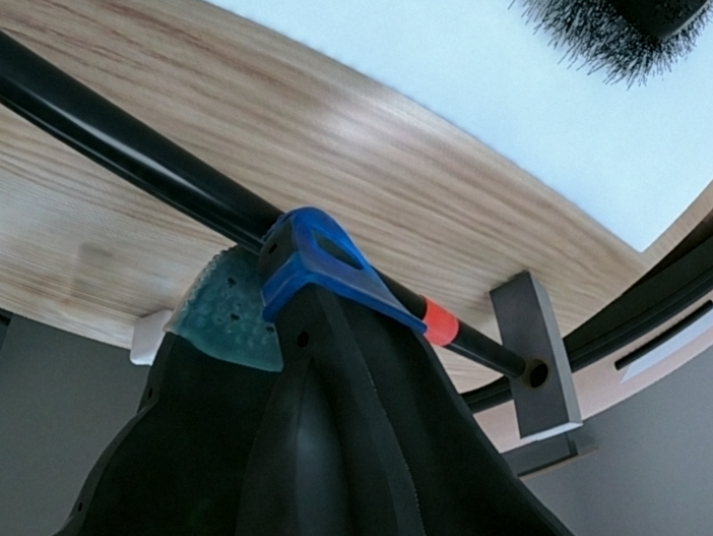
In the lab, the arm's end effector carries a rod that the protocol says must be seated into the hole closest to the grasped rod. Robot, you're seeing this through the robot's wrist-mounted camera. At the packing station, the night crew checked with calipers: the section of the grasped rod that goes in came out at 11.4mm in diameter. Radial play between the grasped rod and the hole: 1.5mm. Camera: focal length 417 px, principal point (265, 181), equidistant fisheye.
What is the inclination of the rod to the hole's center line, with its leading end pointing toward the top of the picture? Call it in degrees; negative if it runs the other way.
-1

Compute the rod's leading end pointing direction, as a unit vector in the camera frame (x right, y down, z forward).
[0.75, 0.49, 0.44]

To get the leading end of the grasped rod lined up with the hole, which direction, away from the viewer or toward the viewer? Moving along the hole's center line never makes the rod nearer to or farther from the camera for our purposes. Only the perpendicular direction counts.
toward

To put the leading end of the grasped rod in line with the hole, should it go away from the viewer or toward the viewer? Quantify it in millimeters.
9 mm toward

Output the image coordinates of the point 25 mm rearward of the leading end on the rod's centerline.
(498, 358)

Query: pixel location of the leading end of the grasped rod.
(516, 367)

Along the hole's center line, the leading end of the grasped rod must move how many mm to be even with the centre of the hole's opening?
4 mm

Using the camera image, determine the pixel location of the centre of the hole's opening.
(534, 373)

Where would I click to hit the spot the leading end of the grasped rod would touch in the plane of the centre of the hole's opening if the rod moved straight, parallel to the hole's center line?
(518, 368)
